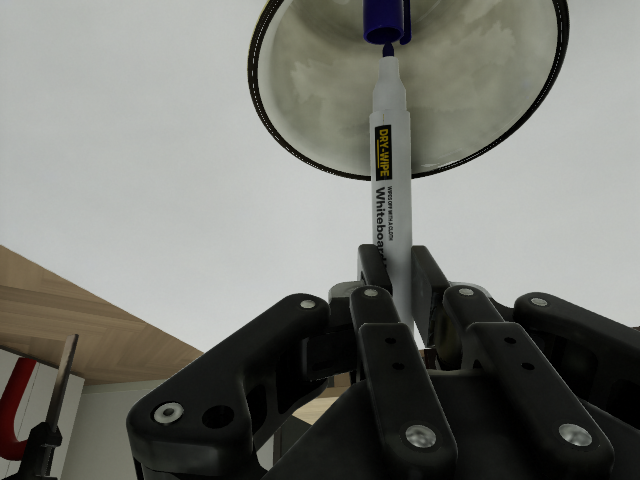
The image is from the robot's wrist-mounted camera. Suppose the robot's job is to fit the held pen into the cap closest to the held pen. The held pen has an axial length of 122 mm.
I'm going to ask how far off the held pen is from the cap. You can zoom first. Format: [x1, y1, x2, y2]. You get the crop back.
[320, 0, 450, 130]
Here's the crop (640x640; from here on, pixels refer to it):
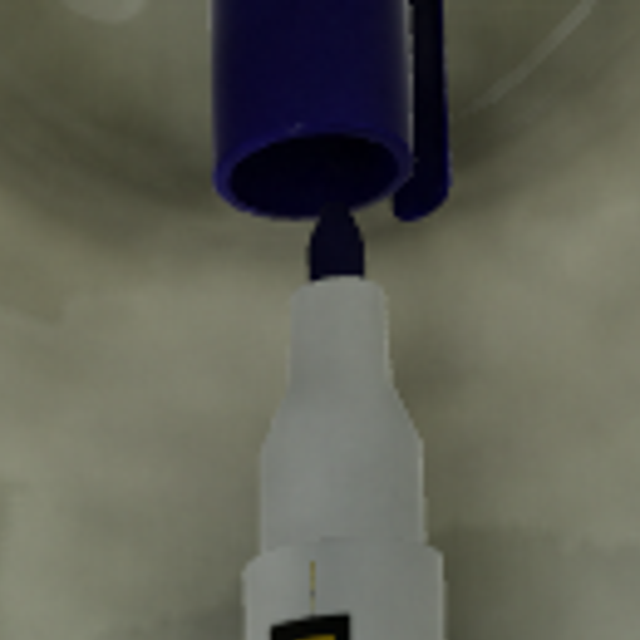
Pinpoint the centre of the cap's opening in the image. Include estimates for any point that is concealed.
x=313, y=175
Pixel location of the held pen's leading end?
x=334, y=201
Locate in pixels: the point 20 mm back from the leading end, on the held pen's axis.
x=340, y=457
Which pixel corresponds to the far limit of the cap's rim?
x=314, y=214
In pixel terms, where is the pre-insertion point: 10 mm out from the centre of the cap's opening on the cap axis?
x=316, y=302
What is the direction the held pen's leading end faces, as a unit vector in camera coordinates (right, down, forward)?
[-0.02, -1.00, 0.03]
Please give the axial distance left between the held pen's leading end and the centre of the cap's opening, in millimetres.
3.2
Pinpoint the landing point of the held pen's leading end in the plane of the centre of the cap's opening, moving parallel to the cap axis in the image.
x=333, y=160
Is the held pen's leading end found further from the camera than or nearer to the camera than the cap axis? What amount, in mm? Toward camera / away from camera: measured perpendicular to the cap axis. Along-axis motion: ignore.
2.3 mm nearer
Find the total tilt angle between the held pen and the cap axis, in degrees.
0
